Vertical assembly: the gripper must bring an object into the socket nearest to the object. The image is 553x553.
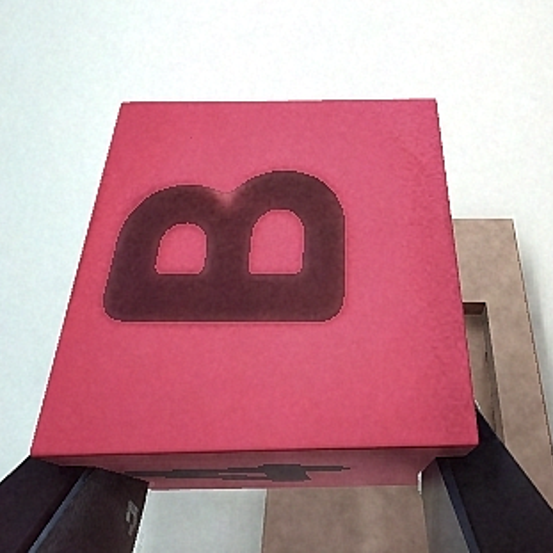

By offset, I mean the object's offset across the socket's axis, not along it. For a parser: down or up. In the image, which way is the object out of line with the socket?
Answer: down
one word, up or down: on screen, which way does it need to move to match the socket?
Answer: up
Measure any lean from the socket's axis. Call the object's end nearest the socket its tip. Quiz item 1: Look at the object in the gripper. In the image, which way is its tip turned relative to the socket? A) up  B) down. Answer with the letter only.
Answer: A
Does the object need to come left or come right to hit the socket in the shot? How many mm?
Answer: Right, 28.1 mm
